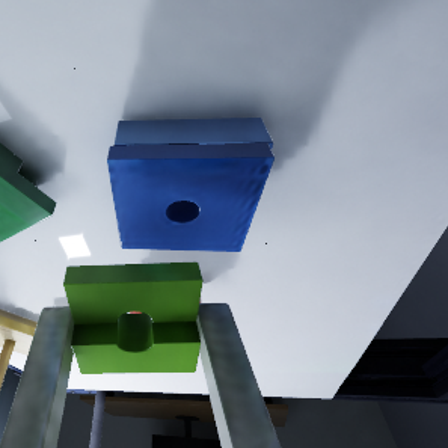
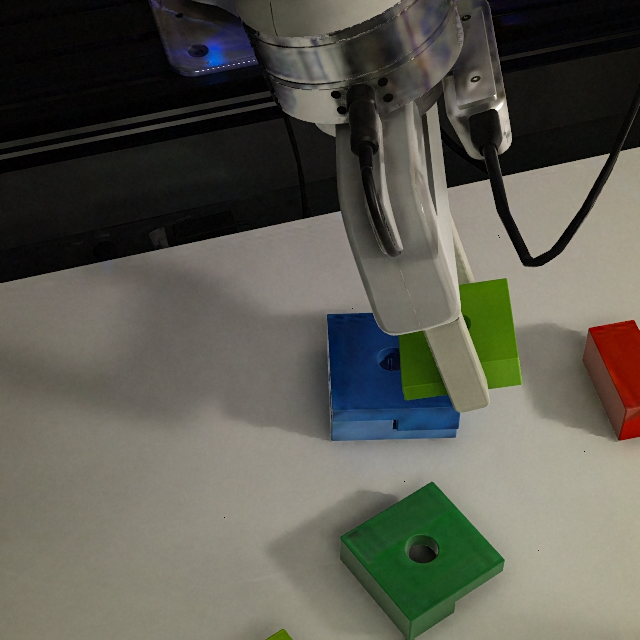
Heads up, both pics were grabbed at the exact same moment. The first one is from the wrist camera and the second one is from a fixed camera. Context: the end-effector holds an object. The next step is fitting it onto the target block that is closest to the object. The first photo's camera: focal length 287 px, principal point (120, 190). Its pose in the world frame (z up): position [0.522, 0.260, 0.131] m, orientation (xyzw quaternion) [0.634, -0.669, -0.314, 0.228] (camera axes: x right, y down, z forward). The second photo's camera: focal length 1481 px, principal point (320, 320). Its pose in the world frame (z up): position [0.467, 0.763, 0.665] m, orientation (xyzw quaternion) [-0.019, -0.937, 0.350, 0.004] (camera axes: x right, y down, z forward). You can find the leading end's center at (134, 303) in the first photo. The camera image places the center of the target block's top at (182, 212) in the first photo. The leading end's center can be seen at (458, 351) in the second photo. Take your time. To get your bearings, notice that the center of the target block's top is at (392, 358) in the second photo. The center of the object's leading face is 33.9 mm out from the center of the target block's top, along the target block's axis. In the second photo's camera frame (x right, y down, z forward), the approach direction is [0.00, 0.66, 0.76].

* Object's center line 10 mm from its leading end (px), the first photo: (134, 322)
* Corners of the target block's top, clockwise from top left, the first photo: (105, 158), (276, 156), (241, 252), (120, 249)
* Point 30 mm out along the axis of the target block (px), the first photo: (187, 265)
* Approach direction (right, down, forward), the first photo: [0.09, -0.71, 0.70]
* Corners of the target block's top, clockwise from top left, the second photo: (326, 313), (449, 309), (462, 407), (331, 411)
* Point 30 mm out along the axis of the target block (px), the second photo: (394, 323)
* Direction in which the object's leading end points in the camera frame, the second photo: [0.19, 0.71, 0.68]
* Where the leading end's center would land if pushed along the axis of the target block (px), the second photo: (454, 391)
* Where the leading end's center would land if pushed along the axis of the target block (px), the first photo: (137, 247)
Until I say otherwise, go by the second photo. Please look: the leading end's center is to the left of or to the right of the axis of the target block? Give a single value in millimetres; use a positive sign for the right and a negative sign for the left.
35
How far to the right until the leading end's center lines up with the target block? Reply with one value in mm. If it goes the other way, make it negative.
-35
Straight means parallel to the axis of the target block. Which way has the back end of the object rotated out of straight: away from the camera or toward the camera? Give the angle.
Away from the camera, 4°
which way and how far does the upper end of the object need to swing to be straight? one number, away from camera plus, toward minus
-4°
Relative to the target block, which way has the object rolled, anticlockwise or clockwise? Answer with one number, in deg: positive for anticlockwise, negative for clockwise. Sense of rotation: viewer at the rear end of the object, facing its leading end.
-1
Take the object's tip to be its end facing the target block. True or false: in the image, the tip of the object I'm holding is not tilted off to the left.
True
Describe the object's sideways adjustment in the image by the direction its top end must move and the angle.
Right, 11°
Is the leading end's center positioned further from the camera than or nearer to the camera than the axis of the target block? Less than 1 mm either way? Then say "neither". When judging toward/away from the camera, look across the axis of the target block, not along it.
Nearer
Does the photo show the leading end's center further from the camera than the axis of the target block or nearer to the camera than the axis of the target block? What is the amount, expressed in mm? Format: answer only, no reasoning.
20 mm nearer
